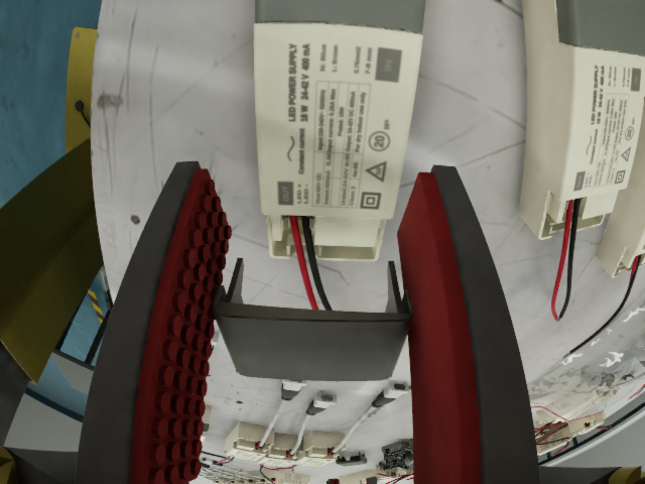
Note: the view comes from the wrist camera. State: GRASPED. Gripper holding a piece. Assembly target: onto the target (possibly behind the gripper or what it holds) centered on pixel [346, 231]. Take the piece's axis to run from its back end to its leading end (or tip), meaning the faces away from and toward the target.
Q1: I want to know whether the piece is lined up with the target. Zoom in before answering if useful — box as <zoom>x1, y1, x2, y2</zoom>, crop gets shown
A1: <zoom>240, 150, 500, 410</zoom>
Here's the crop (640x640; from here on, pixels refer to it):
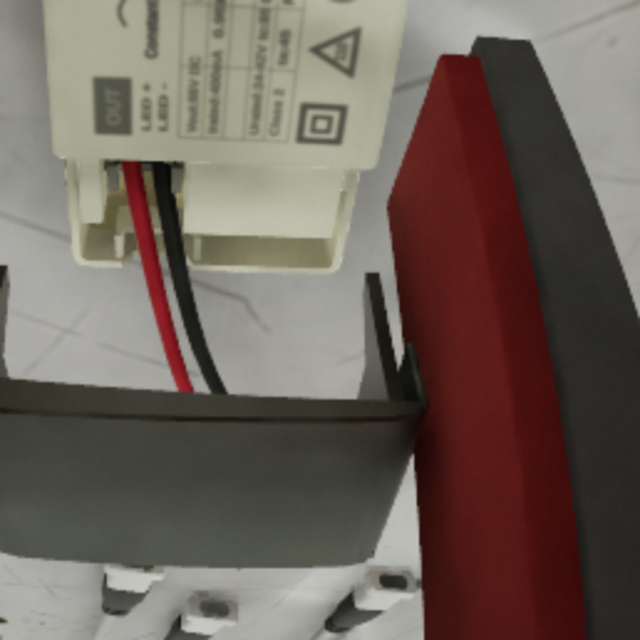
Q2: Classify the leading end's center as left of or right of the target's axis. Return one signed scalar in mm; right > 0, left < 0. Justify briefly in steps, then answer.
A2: Leading end at [185, 351], target at [263, 198]
Gap along the axis ≈ 26.3 mm
Pushed straight on, it lands at [189, 194]
Its miss has a component of 73.9 px left
Scale that way ≈ 7.92 px/mm
Offset = 73.9 / 7.92 = 9.3 mm
Answer: -9.3
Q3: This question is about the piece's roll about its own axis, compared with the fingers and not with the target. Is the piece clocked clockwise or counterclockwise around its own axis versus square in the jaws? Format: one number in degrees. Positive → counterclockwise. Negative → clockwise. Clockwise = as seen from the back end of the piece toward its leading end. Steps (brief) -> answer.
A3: Across its leading end, its midline runs from [12, 345] to [361, 353]
Square in the fingers, that would run from [11, 344] to [361, 354]
So it's rolled about 0°
Answer: 0
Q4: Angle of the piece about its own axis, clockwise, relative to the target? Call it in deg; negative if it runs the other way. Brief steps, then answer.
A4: Across its leading end, its midline runs from [12, 345] to [361, 353]
Matched to the target, that would run from [11, 342] to [361, 355]
So it's rolled about 1° counterclockwise
Answer: -1
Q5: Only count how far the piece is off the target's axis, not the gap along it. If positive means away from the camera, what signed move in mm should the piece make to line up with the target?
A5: +1.1 mm
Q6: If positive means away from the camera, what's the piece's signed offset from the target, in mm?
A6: -1.1 mm
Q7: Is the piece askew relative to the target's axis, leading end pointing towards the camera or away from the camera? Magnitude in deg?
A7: 1° away
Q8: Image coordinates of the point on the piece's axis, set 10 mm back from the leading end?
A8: [181, 431]
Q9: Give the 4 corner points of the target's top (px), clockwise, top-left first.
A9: [185, 154], [348, 159], [334, 239], [183, 236]
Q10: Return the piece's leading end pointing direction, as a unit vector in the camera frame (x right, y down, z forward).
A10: [0.02, -0.61, 0.79]
